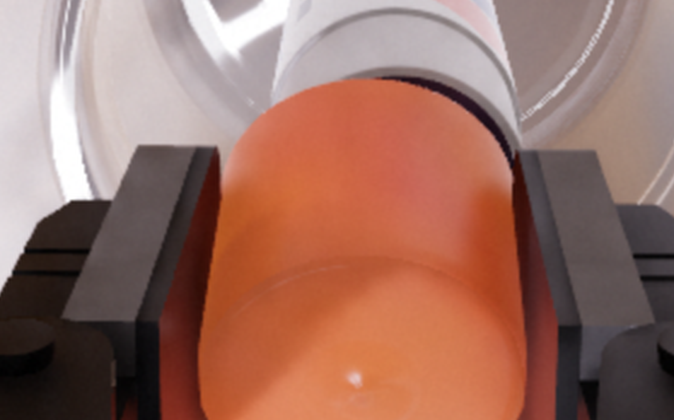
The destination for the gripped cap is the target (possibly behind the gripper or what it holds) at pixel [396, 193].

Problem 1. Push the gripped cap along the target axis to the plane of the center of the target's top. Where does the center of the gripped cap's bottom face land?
(367, 188)
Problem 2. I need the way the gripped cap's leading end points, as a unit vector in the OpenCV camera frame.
[-0.01, -0.46, 0.89]
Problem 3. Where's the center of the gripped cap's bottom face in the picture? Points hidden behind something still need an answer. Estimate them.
(367, 202)
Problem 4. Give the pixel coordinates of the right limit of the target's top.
(530, 190)
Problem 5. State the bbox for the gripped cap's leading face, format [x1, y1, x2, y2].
[220, 78, 515, 318]
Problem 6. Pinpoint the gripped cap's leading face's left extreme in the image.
(219, 204)
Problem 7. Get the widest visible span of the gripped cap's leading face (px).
295 px
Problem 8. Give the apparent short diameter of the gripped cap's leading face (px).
240 px
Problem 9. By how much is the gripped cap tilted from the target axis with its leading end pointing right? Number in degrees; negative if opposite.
1.2
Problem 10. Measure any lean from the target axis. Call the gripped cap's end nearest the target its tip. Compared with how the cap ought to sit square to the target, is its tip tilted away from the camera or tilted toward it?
Toward it
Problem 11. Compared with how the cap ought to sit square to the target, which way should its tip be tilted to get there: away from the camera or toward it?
Away from the camera
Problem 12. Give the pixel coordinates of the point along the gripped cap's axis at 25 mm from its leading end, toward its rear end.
(362, 389)
